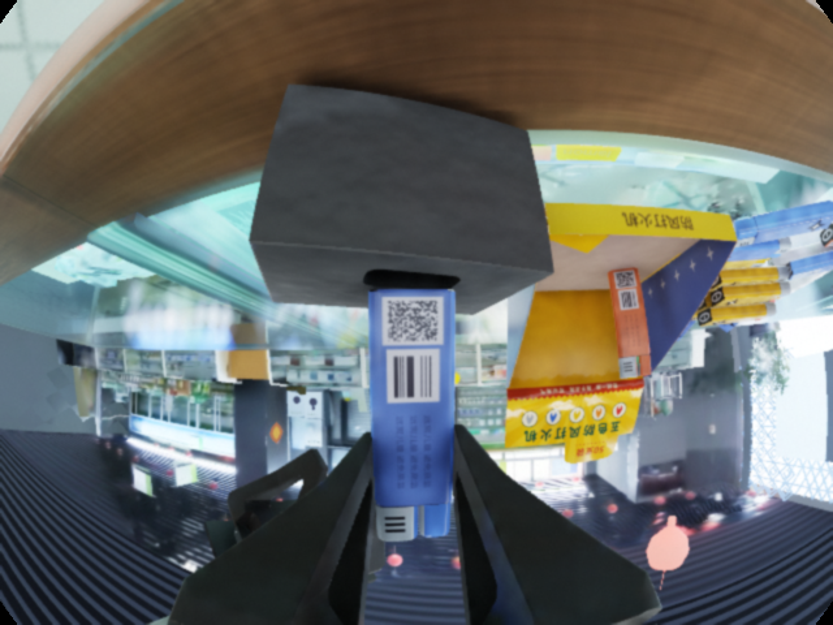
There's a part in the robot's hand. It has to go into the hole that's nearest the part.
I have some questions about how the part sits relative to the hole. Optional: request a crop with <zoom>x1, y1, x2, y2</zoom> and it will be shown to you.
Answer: <zoom>180, 200, 580, 600</zoom>
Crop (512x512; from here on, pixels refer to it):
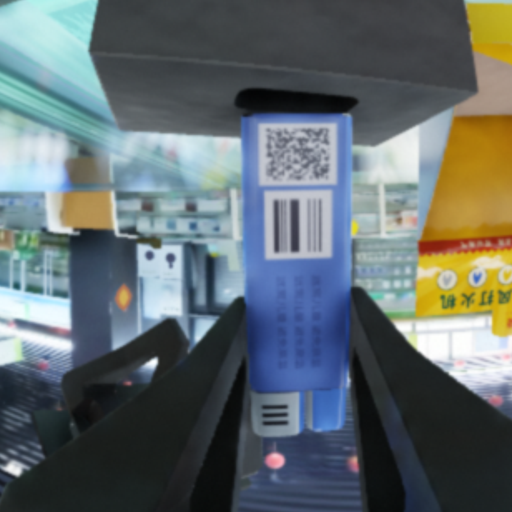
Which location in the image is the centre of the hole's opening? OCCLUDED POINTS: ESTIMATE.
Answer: (295, 103)
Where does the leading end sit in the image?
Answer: (295, 114)
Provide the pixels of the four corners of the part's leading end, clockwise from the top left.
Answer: (240, 113), (354, 113), (344, 115), (242, 115)
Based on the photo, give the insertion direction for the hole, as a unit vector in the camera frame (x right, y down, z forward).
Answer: [-0.01, -0.97, 0.23]
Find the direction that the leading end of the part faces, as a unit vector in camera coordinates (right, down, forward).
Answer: [-0.01, -1.00, -0.02]
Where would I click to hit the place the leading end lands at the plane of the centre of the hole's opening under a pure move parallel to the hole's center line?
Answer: (295, 102)
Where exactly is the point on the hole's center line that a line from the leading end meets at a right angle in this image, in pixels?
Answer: (295, 114)
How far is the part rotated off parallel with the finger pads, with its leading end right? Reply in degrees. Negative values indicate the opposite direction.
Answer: 0
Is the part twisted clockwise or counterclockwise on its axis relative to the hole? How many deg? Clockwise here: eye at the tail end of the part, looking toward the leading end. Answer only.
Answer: Counterclockwise, 11°
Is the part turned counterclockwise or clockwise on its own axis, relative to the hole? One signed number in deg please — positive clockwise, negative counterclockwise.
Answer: -11
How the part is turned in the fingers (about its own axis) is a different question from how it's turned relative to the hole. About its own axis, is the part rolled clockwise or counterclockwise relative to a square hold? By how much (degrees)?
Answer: Clockwise, 6°
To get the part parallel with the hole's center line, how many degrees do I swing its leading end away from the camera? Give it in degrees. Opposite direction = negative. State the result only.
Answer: 15
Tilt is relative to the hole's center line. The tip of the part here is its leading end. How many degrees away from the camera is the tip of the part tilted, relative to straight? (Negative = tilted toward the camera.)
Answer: -15°
